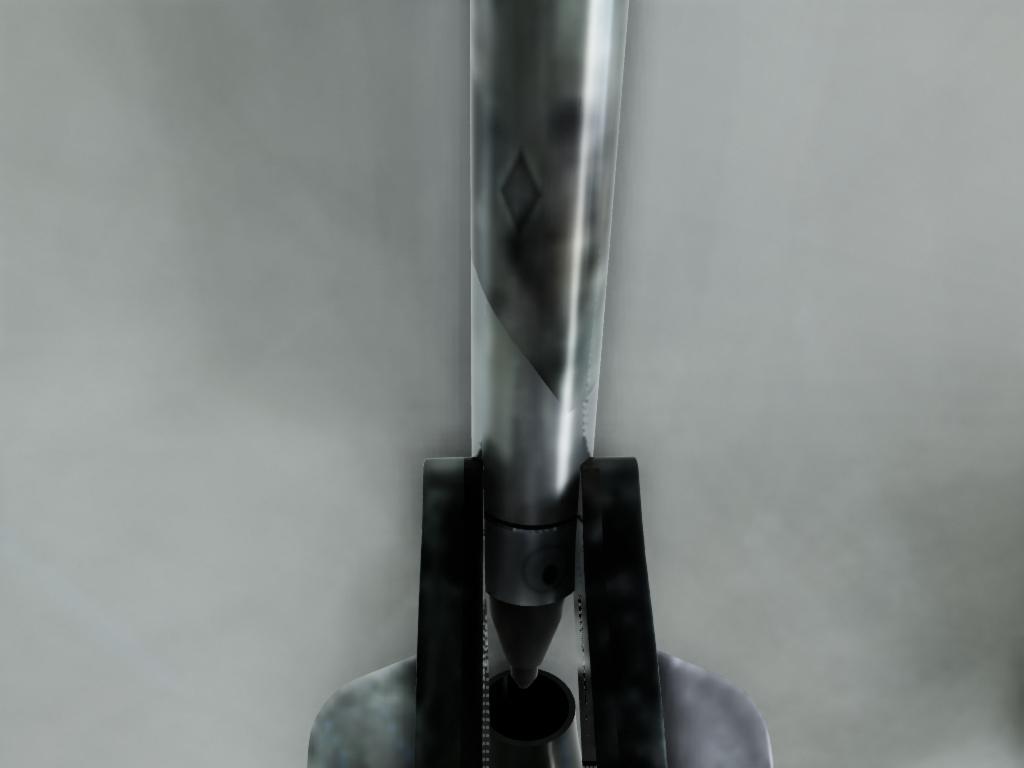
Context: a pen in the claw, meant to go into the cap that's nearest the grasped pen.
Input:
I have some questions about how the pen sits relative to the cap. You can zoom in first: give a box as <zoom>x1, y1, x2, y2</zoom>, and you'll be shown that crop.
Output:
<zoom>370, 468, 670, 768</zoom>
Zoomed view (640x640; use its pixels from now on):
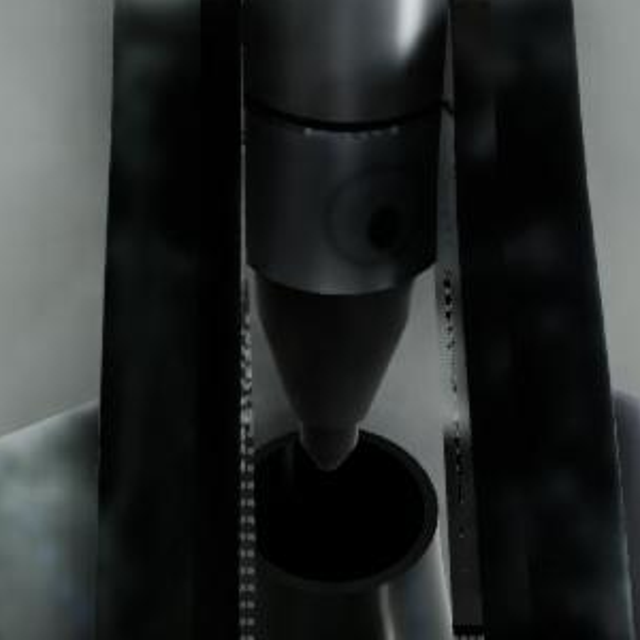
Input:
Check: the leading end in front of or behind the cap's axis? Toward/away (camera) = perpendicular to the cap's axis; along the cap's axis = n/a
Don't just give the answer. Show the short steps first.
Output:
Leading end at (327, 464), cap at (332, 506)
Gap along the axis ≈ 7.0 mm
Pushed straight in, it lands at (326, 533)
Its miss has a component of 27.6 px toward the viewer
Scale that way ≈ 10.94 px/mm
Offset = 27.6 / 10.94 = 2.5 mm
=> In front
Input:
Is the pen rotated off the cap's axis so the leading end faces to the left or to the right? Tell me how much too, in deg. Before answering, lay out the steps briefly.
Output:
Leading end at (327, 464)
30 mm back along its center line: (340, 133)
If it were straight, that would be at (331, 123)
The difference has a component of 8.4 px to the right
At about 15.88 px/mm, that's 8.4 / 15.88 = 0.5 mm
Its rear end leans asin(0.5 / 30) = 1° that way, so its leading end points to the left
=> Left, 1°
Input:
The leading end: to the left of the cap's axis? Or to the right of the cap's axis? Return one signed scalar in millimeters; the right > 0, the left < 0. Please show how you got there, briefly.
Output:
Leading end at (327, 464), cap at (332, 506)
Gap along the axis ≈ 7.0 mm
Pushed straight in, it lands at (326, 533)
Its miss has a component of 5.0 px to the left
Scale that way ≈ 13.7 px/mm
Offset = 5.0 / 13.7 = 0.4 mm
=> -0.4
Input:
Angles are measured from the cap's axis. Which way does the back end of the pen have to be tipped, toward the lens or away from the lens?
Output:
Away from the lens
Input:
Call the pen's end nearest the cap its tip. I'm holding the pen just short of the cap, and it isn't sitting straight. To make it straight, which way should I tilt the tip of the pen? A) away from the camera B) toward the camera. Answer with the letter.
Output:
B
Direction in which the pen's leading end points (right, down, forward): [-0.02, 0.86, 0.50]
